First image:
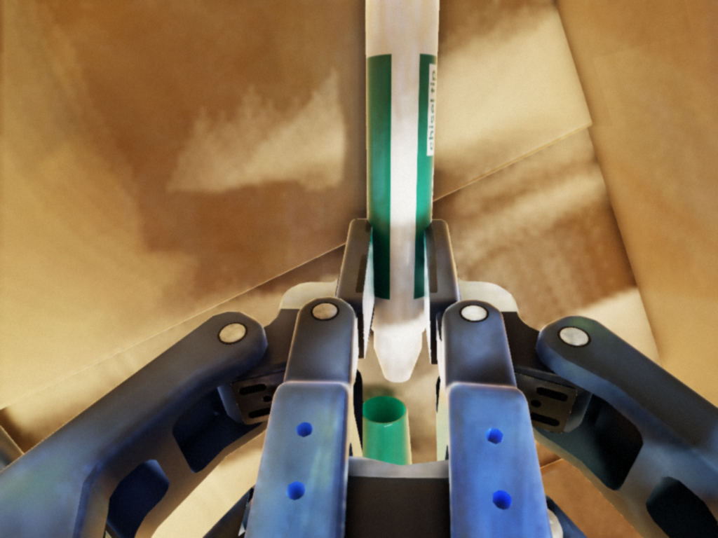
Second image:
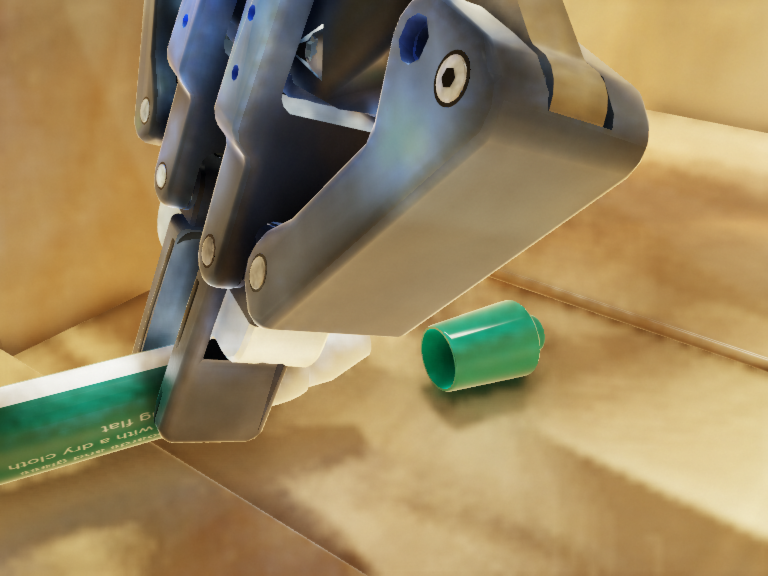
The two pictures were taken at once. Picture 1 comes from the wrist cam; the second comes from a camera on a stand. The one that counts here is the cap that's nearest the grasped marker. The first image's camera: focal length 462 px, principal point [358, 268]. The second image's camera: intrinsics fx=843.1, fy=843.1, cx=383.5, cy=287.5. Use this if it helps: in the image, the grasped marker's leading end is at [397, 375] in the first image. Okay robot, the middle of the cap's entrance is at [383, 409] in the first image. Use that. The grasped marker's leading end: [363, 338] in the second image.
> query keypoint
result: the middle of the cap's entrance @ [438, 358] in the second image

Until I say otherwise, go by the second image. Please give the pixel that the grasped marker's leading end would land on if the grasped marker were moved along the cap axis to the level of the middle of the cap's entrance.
[431, 321]

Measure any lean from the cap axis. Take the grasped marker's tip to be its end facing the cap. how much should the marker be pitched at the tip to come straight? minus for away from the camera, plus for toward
-2°

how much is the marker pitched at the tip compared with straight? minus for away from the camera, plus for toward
+2°

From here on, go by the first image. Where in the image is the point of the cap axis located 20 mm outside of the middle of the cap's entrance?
[382, 357]

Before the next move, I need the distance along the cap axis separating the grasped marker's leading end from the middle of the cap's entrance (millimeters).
18.1 mm

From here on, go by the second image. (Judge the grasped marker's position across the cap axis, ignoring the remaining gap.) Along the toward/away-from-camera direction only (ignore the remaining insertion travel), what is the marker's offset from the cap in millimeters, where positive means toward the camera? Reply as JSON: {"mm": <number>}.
{"mm": 1.7}

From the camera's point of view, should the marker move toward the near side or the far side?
Toward the far side.

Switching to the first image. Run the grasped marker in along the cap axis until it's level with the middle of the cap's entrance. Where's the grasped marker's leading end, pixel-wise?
[397, 424]

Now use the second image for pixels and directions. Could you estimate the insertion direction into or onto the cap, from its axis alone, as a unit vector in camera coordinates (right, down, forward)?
[0.88, -0.20, 0.44]

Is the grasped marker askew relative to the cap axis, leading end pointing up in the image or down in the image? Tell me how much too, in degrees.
up, 1 deg

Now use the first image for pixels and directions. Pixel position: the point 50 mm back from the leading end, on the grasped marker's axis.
[399, 215]

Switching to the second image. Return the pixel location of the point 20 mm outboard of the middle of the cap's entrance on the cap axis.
[362, 379]

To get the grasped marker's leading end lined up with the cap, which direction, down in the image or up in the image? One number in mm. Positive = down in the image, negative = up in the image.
9.0

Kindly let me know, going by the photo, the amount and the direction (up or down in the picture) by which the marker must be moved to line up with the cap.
Down, 9.0 mm

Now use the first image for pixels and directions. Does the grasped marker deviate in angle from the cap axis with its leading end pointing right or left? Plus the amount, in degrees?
left, 1 deg
